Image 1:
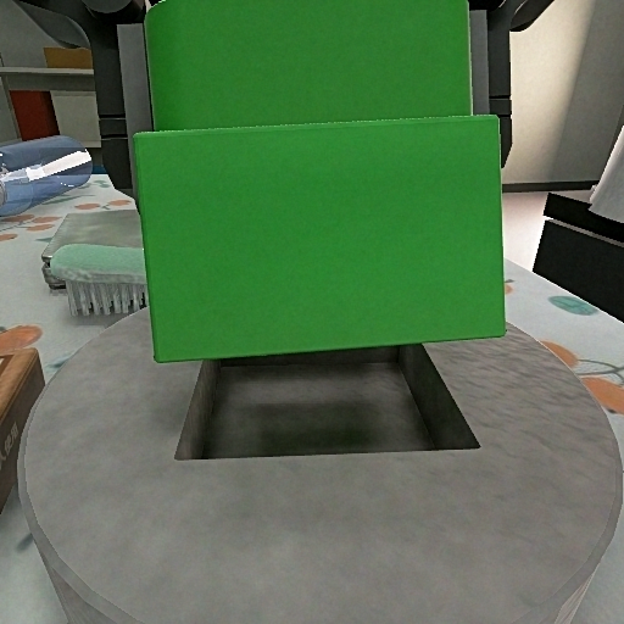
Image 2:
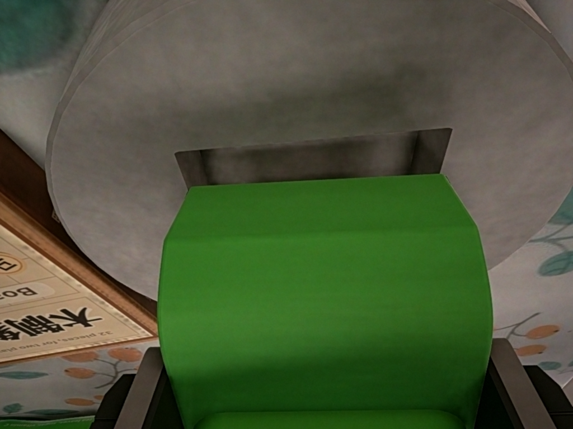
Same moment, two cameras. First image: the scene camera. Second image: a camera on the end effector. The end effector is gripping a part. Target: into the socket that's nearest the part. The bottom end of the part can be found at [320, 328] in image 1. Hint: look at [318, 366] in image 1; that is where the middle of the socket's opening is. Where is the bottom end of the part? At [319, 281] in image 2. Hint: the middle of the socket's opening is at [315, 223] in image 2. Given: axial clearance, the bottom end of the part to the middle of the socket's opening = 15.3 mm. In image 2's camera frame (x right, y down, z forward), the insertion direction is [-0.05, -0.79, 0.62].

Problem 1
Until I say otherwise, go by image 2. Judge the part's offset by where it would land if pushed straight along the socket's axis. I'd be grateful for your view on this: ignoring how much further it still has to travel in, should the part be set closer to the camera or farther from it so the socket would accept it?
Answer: closer
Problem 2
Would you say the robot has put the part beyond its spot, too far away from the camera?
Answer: Yes
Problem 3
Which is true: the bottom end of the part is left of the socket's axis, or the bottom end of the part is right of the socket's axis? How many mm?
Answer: left, 1 mm
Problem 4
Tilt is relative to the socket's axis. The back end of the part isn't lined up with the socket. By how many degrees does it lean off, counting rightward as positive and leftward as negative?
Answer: -2°
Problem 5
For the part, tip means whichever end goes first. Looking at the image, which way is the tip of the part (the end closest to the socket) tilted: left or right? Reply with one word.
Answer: right
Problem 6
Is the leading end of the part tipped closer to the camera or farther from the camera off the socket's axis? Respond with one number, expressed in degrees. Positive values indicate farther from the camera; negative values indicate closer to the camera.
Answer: 22
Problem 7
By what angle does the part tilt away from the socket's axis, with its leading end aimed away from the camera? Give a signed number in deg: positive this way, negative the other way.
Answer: 22
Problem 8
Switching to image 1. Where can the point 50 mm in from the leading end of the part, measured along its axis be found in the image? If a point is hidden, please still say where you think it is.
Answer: [307, 119]
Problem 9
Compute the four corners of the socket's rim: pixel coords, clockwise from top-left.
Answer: [216, 314], [403, 311], [482, 448], [173, 460]
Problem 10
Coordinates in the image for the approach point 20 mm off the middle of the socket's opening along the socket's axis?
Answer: [320, 300]
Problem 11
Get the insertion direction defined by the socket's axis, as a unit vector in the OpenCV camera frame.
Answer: [-0.01, 0.89, 0.45]
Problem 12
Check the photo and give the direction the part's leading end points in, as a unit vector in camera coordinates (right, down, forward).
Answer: [0.07, 0.99, 0.08]
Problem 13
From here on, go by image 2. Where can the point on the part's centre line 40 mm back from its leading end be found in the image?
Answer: [324, 407]
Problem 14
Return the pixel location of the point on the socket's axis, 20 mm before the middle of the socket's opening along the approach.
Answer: [322, 285]
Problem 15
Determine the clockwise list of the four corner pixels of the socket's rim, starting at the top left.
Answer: [173, 152], [453, 127], [410, 272], [224, 287]
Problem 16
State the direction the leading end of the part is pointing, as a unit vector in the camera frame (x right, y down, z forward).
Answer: [0.04, -0.50, 0.86]
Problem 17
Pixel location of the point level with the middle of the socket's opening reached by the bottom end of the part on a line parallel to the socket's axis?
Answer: [314, 236]
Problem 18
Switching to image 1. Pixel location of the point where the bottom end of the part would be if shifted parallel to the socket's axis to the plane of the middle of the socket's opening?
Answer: [319, 379]
